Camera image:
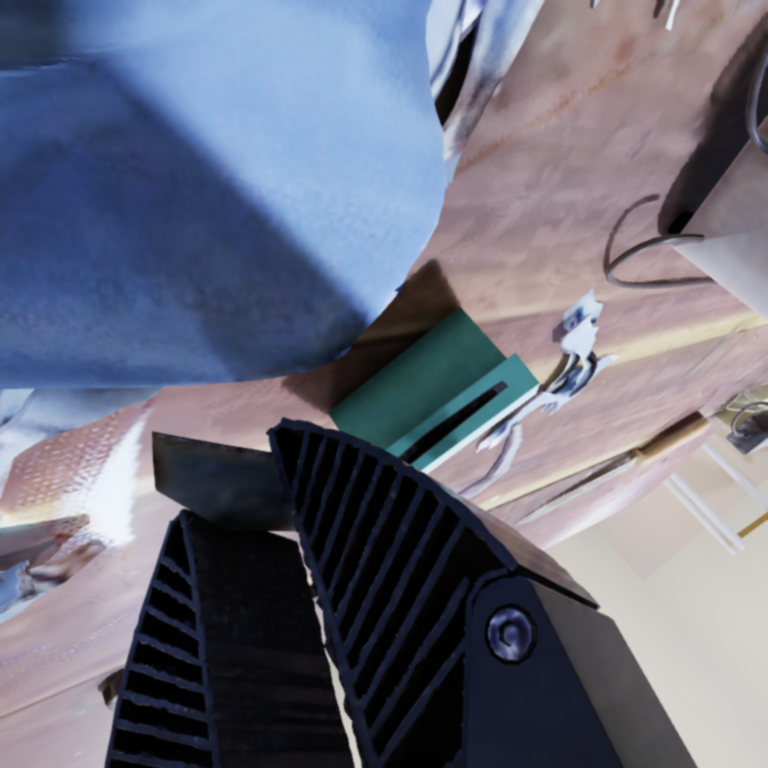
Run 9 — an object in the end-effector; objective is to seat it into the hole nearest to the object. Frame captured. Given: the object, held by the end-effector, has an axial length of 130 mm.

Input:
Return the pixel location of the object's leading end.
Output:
(485, 485)
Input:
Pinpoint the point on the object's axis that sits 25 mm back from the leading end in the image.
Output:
(454, 483)
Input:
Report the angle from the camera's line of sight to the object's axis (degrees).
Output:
20
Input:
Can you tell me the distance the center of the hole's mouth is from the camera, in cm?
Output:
19.7 cm
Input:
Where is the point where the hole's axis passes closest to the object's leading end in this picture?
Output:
(441, 429)
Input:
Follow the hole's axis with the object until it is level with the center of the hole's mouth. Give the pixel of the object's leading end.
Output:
(485, 485)
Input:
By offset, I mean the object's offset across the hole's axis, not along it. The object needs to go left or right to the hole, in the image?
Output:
Left
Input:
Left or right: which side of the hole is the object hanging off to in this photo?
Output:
right
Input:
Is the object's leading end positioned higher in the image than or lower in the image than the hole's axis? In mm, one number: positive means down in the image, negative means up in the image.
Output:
+18
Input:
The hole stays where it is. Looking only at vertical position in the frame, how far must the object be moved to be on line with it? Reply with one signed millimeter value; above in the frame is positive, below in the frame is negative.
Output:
+18 mm
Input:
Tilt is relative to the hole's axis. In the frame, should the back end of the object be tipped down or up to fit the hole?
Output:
down
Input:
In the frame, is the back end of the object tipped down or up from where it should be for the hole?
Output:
up
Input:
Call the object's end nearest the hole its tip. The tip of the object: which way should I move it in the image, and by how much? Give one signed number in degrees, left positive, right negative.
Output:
17°
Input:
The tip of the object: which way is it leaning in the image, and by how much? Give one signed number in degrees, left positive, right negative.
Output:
-17°
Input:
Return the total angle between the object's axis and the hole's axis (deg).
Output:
18
